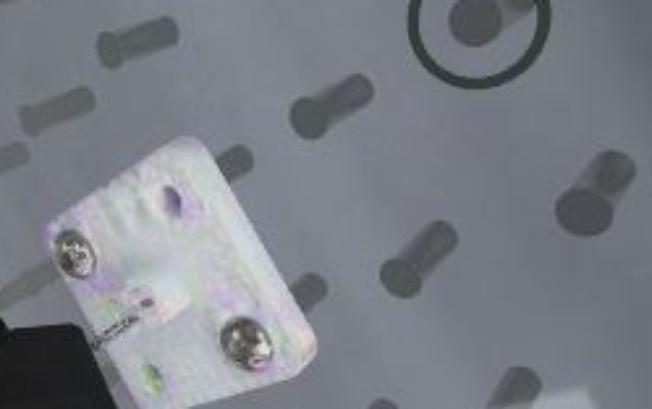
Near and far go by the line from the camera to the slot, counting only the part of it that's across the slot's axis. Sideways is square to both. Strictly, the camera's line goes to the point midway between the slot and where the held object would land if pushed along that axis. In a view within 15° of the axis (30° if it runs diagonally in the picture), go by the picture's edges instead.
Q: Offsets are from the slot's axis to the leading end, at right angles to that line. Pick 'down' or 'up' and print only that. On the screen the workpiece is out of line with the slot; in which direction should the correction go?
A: up
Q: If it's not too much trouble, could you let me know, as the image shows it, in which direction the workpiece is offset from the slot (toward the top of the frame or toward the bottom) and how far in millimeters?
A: Toward the bottom of the frame, 1 mm
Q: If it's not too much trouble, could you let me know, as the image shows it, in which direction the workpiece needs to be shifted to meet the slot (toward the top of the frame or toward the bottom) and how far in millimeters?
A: Toward the top of the frame, 1 mm
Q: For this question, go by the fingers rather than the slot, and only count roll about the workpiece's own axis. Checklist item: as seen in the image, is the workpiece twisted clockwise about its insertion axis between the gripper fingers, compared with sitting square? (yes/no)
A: Yes
